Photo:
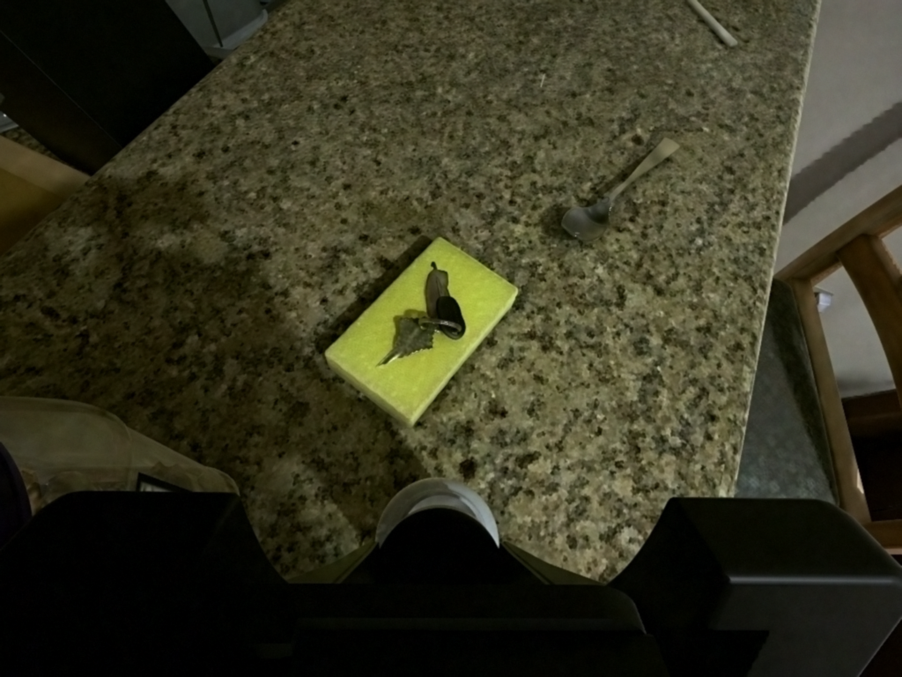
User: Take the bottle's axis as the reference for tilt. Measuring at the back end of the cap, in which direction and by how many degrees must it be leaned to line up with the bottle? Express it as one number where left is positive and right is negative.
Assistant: -4°
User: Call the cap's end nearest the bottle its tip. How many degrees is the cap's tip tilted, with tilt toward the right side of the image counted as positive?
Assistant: 4°
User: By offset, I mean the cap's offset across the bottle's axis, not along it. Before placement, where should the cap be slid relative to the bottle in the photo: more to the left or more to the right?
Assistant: It should be slid more to the right.
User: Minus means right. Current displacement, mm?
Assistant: 1.2 mm
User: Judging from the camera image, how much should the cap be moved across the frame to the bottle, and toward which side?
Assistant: 1.2 mm toward the right
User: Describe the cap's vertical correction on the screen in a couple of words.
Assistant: Move it up
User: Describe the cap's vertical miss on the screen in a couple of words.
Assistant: Too far down
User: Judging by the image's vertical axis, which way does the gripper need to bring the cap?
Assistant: Up
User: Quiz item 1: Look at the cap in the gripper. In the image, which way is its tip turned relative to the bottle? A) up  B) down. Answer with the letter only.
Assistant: A
